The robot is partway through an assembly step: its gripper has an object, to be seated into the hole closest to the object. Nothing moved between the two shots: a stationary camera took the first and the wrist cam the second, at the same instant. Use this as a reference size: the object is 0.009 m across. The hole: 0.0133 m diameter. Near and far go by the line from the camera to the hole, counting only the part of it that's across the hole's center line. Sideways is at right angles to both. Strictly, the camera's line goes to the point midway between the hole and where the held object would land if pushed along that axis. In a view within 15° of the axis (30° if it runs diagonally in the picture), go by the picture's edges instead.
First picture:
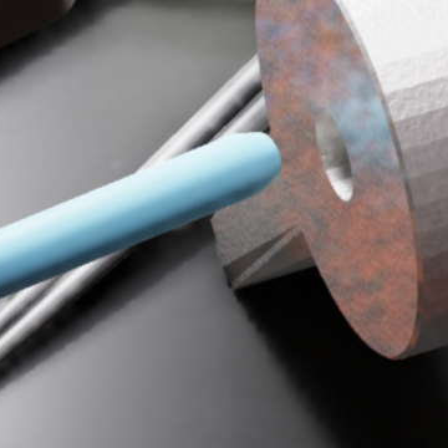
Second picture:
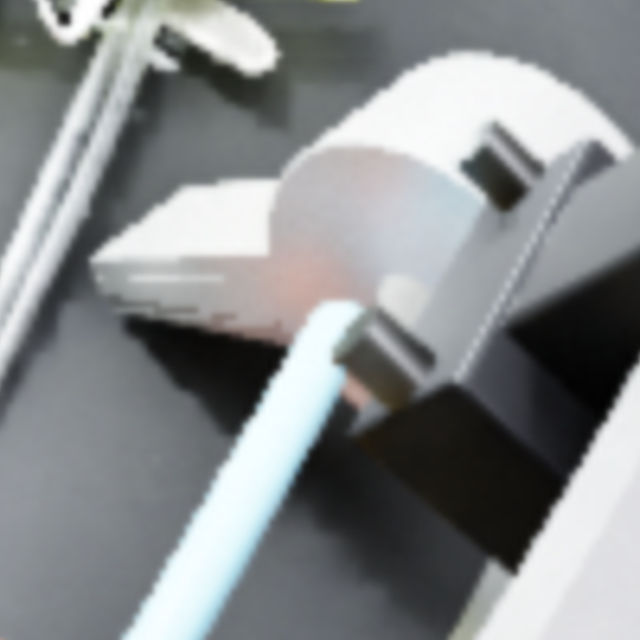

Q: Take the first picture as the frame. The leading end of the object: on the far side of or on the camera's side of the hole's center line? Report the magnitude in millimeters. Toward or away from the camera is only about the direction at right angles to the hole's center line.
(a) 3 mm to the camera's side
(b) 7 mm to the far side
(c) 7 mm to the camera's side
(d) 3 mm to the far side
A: b
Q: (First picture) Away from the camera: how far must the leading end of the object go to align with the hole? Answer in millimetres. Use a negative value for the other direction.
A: -7
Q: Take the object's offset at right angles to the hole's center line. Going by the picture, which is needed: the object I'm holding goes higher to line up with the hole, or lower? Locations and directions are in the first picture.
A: lower
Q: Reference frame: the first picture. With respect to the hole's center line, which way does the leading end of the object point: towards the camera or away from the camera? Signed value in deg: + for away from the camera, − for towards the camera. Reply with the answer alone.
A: 16.5
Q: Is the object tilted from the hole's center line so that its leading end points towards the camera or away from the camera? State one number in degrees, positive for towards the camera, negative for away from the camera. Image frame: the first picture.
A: -16.5
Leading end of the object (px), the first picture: [266, 155]
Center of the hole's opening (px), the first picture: [333, 153]
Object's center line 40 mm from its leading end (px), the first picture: [28, 252]
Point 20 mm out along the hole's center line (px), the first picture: [197, 193]
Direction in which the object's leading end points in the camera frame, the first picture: [0.77, -0.32, 0.55]
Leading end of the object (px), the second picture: [344, 317]
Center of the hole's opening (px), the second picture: [414, 312]
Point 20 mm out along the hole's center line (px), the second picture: [333, 386]
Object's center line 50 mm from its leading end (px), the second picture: [210, 559]
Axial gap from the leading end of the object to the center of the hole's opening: 7 mm
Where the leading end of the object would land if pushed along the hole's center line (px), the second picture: [373, 292]
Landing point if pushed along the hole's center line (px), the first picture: [315, 141]
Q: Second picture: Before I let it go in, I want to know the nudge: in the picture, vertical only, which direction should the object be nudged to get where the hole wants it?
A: Down
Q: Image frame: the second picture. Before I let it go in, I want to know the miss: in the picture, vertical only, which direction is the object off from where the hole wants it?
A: Up
